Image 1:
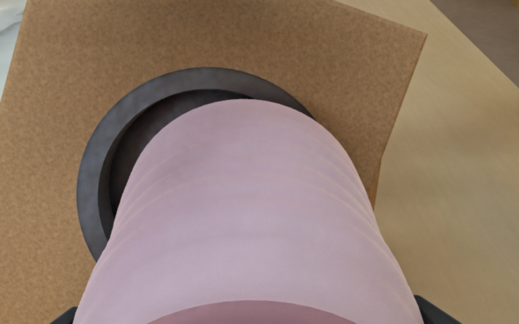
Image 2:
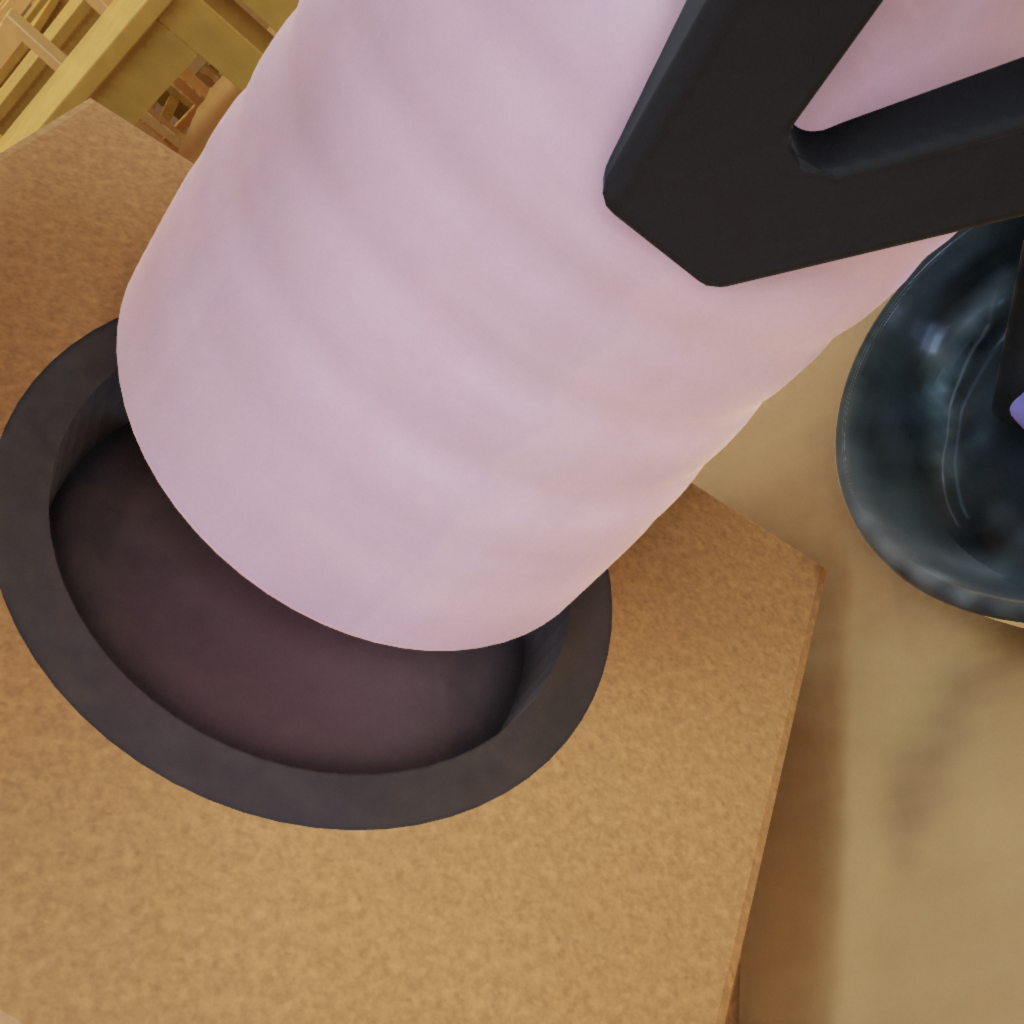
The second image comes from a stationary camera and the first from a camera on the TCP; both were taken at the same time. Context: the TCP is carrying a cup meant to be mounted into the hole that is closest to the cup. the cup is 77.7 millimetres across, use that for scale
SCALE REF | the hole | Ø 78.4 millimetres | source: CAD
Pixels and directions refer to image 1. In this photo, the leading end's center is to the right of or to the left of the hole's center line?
Right
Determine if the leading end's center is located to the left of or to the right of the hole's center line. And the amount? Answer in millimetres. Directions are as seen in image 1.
Right, 11.8 mm
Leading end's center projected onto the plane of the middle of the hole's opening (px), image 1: [243, 204]
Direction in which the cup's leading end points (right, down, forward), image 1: [-0.01, -0.30, 0.95]
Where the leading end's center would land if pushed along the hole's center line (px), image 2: [355, 467]
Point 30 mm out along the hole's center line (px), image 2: [402, 394]
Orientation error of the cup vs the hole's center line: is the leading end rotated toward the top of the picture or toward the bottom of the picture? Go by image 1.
Up
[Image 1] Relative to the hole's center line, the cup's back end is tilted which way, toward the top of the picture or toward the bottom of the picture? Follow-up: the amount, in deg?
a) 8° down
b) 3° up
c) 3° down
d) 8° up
a
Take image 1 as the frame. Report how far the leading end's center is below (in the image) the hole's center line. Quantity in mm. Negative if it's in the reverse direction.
1.5
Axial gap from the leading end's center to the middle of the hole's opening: 14.6 mm
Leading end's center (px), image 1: [244, 215]
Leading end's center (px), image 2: [386, 408]
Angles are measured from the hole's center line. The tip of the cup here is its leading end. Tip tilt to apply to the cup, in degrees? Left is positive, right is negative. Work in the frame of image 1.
+2°
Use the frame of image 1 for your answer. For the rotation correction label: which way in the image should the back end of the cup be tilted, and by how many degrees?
Right, 2°
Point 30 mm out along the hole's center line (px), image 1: [206, 224]
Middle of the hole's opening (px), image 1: [210, 200]
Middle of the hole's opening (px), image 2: [333, 523]
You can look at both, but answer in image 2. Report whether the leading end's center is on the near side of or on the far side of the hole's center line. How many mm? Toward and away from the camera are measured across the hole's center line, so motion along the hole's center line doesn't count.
Far side, 11.9 mm
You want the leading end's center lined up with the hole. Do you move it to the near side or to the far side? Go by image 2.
Near side
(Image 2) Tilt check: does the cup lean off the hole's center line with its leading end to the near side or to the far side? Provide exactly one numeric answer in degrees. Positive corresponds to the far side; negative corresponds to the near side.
1
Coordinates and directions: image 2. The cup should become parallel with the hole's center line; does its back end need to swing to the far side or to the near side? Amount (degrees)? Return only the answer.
Far side, 1°
